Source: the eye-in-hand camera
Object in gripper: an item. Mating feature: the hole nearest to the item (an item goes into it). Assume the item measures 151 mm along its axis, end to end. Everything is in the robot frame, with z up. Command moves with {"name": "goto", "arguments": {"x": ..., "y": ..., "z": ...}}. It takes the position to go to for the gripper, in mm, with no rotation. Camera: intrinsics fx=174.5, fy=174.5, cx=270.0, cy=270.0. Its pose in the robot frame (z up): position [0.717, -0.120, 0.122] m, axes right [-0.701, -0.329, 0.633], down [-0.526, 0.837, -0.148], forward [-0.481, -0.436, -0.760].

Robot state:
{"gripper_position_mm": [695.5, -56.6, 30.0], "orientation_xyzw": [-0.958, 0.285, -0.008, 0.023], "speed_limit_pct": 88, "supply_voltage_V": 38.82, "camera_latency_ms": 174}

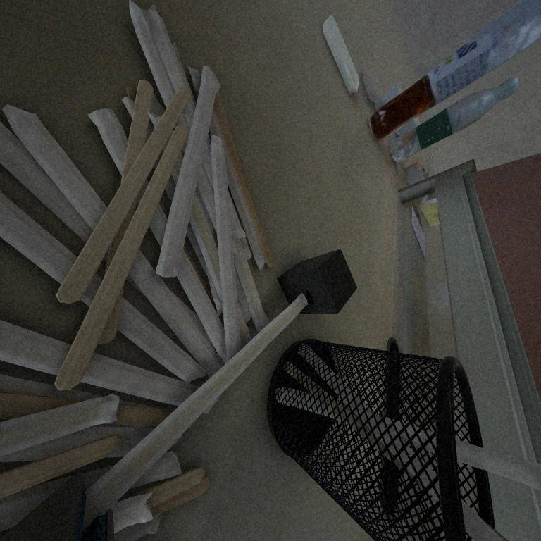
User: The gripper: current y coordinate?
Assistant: -56.6
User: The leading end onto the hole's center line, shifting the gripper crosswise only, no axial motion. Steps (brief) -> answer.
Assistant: Now at [695.5, -56.6, 30.0]
Move by [0.1, -0.1, 3.8]
x: 695.5 + 0.1 = 695.6
y: -56.6 - 0.1 = -56.7
z: 30.0 + 3.8 = 33.8
Answer: {"name": "goto", "arguments": {"x": 695.6, "y": -56.7, "z": 33.8}}
